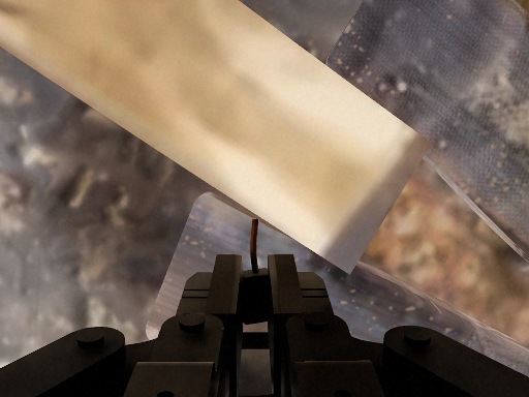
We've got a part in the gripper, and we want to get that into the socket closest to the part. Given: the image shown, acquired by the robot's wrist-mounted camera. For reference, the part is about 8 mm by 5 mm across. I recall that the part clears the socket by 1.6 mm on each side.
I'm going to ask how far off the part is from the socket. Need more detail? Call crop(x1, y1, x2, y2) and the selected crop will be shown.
crop(180, 190, 340, 350)
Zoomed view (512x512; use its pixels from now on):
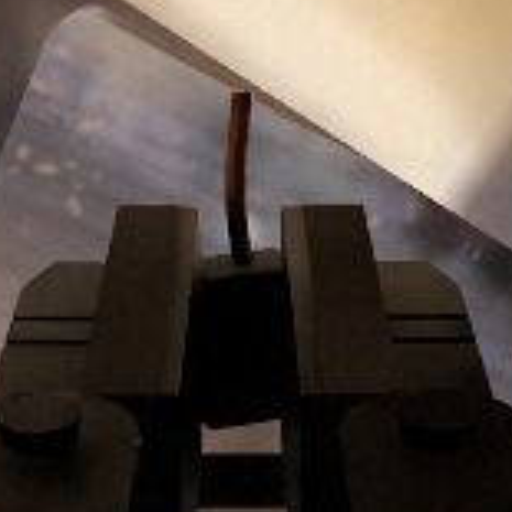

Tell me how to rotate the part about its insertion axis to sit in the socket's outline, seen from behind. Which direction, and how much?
Clockwise, 19 degrees

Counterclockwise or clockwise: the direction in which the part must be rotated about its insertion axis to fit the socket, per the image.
clockwise

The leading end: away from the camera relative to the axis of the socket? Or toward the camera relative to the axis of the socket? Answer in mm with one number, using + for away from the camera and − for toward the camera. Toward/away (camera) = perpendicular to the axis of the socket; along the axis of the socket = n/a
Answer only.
0.0

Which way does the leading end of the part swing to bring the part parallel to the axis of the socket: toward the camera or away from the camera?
away

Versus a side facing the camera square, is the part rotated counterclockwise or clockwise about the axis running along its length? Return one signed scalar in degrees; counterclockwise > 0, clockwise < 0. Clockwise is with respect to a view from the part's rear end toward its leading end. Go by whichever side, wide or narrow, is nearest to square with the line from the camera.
18

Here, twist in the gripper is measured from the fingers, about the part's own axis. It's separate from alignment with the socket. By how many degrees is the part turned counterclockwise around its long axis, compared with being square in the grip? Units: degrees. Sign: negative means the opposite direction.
18

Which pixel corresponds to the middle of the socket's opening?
[231, 479]

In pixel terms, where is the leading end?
[243, 412]

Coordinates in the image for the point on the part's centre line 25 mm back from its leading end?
[243, 138]

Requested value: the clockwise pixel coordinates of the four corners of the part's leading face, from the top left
[190, 406], [278, 393], [297, 418], [207, 433]

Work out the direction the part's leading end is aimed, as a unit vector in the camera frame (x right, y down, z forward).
[0.00, 0.96, 0.28]

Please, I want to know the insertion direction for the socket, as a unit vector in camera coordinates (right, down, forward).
[0.01, 0.93, 0.36]

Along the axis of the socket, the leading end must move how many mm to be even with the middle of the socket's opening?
6.8 mm

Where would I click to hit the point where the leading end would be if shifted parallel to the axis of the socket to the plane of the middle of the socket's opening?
[244, 479]
